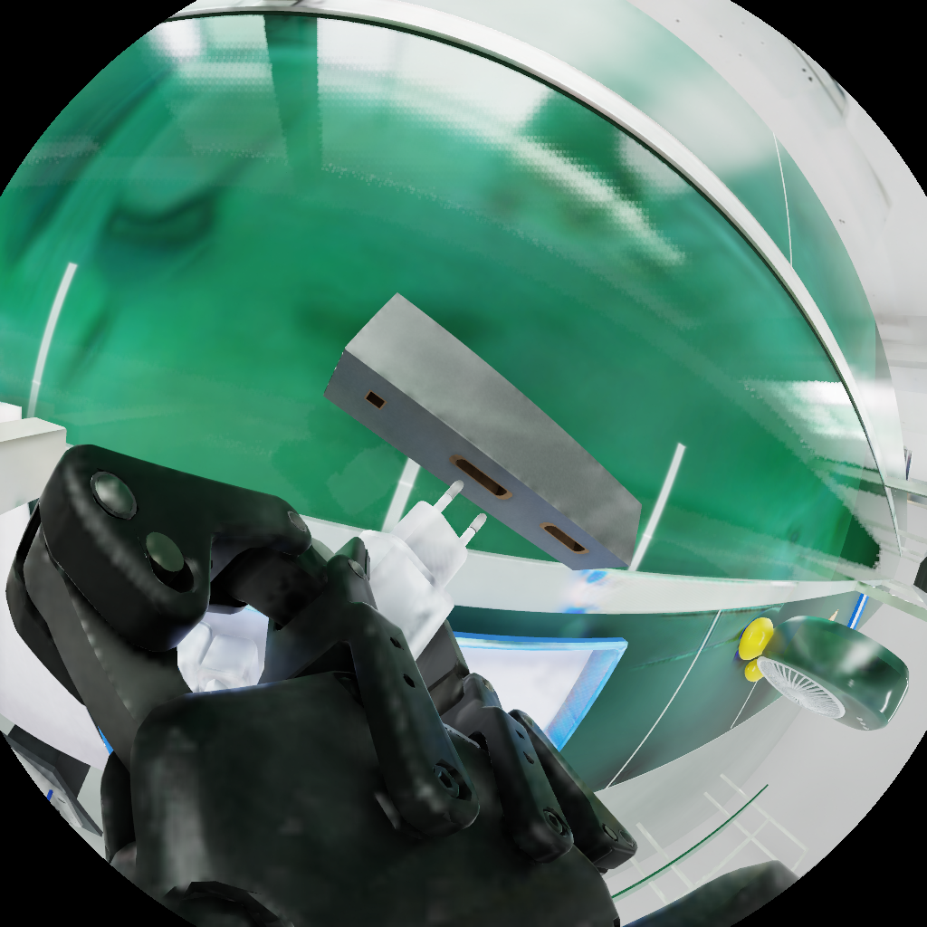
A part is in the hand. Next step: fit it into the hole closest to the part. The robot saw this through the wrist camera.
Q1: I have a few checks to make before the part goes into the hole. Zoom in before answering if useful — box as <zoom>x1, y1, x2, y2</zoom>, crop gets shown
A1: <zoom>270, 350, 570, 650</zoom>
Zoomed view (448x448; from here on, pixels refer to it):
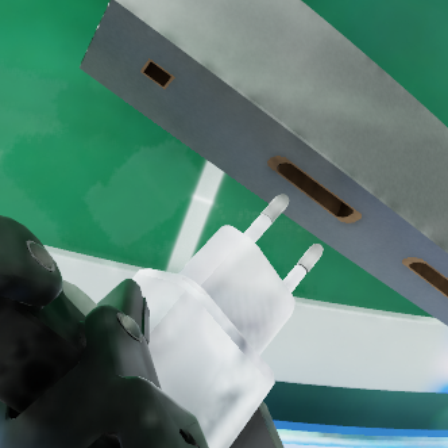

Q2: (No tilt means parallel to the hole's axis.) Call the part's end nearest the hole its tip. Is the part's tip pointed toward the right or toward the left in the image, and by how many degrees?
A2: Toward the right, 13.7°

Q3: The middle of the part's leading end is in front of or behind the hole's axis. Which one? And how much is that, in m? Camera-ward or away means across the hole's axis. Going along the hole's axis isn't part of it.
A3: 0.000 m

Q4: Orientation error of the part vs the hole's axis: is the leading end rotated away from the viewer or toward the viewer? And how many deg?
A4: away, 5.4 degrees

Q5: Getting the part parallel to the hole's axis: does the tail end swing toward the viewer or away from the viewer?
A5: away

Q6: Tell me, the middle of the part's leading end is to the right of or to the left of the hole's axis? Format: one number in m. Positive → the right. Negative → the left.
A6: 0.000
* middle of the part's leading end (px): (303, 221)
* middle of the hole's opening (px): (315, 190)
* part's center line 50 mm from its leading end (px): (186, 359)
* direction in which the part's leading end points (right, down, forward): [0.57, -0.62, 0.53]
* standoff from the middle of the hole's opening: 0.010 m
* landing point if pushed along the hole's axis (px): (316, 191)
